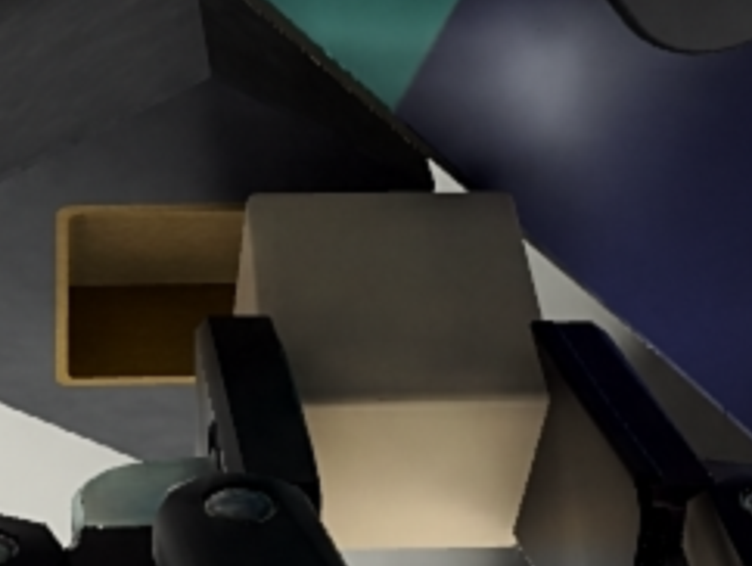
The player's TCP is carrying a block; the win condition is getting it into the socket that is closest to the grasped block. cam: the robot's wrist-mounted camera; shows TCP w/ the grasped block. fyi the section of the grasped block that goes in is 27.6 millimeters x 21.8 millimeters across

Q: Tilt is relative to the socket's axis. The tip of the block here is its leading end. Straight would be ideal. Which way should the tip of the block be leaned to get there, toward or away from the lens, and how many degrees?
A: Away from the lens, 6°
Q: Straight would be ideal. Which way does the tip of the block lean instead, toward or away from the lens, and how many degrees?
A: Toward the lens, 6°
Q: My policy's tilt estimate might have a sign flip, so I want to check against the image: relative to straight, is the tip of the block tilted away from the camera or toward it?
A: The tip is tilted toward the camera.
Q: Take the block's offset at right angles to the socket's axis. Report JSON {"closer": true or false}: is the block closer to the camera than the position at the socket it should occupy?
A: {"closer": true}
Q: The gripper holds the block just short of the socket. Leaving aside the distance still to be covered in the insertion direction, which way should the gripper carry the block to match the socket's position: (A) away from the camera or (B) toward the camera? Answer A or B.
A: A
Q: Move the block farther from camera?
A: Yes
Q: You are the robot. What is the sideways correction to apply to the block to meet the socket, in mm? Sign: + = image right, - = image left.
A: -18 mm
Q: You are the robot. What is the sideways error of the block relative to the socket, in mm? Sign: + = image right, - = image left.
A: +18 mm
